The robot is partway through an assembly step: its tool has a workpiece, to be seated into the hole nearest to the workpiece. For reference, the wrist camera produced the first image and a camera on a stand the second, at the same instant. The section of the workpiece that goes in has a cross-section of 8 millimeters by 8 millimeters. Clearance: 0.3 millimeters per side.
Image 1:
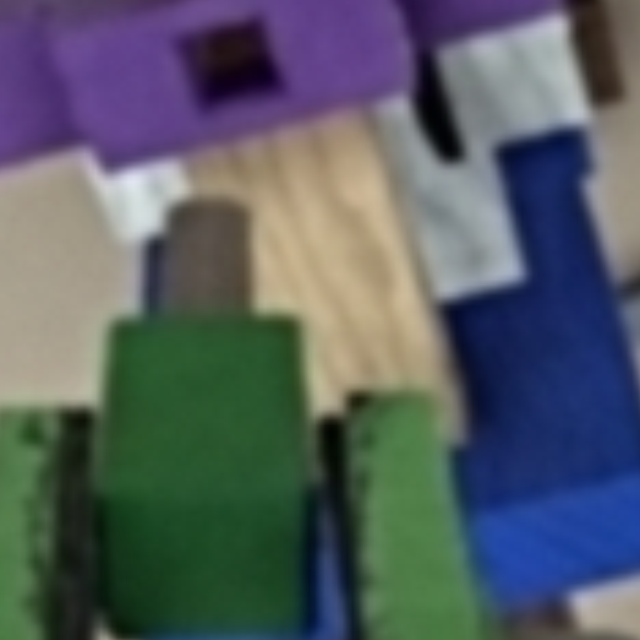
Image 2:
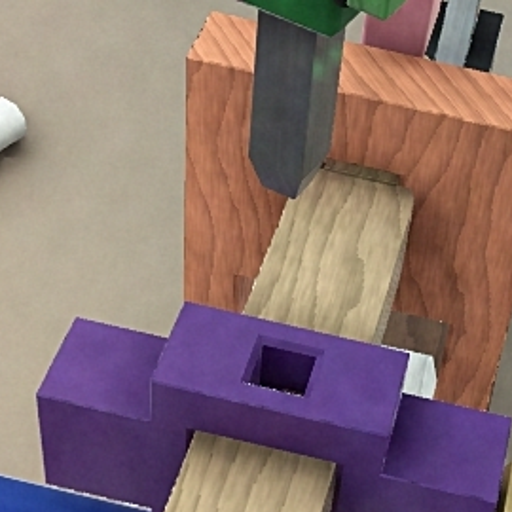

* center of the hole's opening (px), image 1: (232, 65)
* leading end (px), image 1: (209, 218)
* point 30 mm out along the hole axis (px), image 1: (232, 201)
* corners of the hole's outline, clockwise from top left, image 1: (177, 39), (261, 15), (287, 90), (204, 113)
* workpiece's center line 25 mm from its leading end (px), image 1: (208, 367)
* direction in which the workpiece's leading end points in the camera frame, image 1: [-0.03, -0.50, 0.87]
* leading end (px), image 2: (286, 183)
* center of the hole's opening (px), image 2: (283, 365)
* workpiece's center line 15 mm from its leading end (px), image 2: (296, 87)
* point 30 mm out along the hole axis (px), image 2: (298, 210)
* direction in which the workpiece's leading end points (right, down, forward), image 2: [-0.13, 0.64, 0.76]
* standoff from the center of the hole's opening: 33.4 mm
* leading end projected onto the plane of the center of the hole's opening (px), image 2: (271, 359)
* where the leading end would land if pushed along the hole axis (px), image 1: (212, 64)
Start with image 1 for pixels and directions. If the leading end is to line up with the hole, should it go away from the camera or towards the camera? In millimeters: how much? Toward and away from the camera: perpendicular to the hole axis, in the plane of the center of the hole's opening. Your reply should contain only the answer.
0.0 mm
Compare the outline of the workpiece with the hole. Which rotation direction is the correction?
Counterclockwise
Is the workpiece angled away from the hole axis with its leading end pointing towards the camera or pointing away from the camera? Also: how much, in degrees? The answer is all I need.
0°
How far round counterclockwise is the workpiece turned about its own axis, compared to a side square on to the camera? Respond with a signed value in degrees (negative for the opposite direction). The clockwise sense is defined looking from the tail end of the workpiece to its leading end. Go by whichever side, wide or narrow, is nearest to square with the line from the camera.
+3
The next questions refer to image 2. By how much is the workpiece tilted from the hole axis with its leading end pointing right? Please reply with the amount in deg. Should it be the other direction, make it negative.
0
